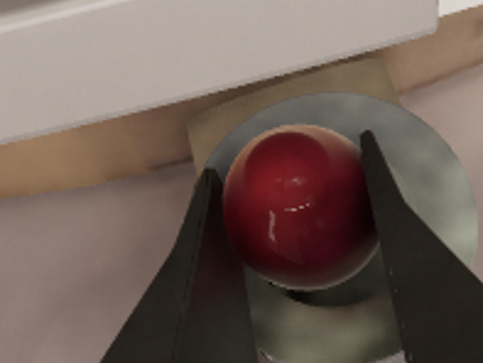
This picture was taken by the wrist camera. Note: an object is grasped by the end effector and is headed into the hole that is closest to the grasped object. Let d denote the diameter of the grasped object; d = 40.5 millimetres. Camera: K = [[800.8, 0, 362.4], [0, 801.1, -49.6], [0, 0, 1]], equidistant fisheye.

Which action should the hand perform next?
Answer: Shift the object 5 mm right and 3 mm closer to the camera. Then guide it straight in.
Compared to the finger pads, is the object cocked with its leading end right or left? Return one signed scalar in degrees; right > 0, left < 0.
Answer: -7
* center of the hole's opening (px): (330, 223)
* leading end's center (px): (308, 215)
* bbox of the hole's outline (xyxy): [244, 144, 417, 307]
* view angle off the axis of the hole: 15°
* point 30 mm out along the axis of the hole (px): (321, 189)
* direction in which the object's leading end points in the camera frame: [0.06, 0.55, 0.83]
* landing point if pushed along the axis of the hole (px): (308, 217)
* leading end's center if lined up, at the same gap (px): (330, 221)
